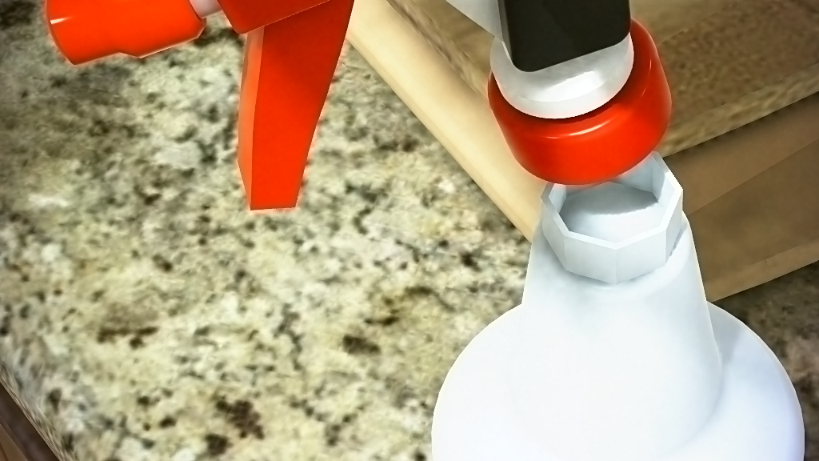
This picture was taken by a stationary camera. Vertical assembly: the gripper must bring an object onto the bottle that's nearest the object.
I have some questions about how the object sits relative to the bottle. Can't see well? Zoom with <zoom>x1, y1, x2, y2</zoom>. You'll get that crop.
<zoom>410, 50, 710, 350</zoom>
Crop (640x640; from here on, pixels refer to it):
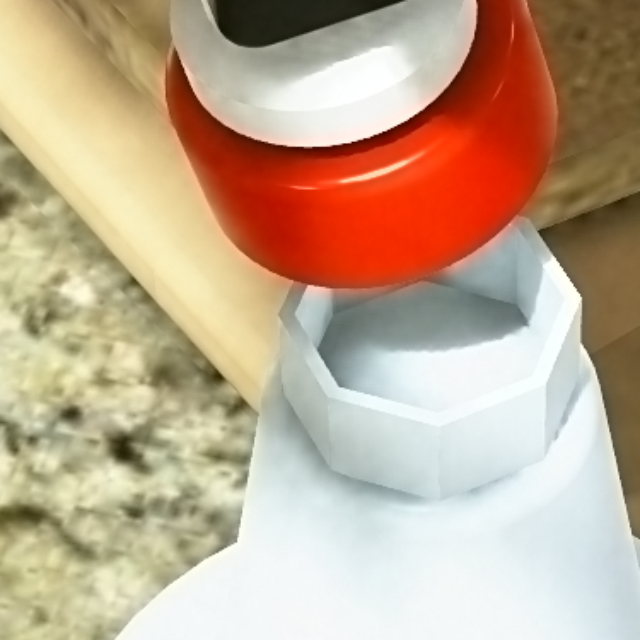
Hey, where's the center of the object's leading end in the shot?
(377, 137)
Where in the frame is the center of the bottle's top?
(429, 306)
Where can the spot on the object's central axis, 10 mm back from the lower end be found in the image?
(353, 72)
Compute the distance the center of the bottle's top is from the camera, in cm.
41.2 cm
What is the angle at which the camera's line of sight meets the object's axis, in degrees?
38.2°
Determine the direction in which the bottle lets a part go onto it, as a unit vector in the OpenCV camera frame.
[0.09, 0.61, 0.79]
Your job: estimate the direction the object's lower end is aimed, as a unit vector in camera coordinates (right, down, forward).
[0.29, 0.53, 0.80]
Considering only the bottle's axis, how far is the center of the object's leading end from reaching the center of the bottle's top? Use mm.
13.3 mm
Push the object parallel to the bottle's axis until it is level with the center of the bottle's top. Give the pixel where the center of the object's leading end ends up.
(380, 231)
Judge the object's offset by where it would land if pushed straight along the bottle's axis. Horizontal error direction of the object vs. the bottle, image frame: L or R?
L
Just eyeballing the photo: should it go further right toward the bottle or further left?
It should go further right.
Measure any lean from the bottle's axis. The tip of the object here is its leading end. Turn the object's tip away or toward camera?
toward
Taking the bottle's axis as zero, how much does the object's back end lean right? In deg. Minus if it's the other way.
-11.5
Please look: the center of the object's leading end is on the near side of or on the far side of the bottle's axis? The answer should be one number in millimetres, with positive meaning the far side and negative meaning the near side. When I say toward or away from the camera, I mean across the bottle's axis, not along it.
9.0
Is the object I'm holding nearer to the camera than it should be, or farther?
It's farther than it should be.
